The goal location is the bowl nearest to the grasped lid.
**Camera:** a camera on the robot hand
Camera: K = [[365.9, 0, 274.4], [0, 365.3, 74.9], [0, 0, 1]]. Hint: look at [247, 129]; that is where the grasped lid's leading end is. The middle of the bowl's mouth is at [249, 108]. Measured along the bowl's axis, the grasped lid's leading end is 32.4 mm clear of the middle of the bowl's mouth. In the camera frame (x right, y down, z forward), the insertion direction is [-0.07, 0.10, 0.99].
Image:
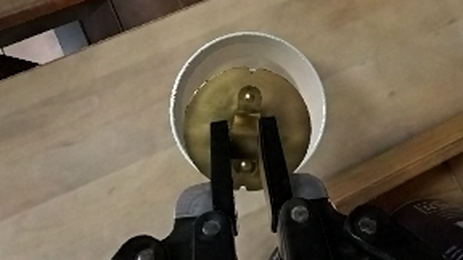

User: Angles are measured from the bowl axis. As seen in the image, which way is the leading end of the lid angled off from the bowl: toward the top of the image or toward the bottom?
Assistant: top

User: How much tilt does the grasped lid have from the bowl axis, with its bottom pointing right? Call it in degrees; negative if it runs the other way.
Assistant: 2

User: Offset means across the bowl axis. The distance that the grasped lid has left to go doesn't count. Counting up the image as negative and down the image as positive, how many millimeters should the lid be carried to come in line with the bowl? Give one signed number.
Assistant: -10 mm
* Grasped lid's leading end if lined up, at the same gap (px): [249, 107]
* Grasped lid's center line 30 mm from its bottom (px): [244, 149]
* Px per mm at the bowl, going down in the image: 1.8
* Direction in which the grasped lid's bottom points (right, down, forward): [-0.04, -0.11, 0.99]
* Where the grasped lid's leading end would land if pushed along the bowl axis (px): [247, 127]
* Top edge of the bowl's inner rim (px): [250, 34]
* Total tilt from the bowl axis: 12°
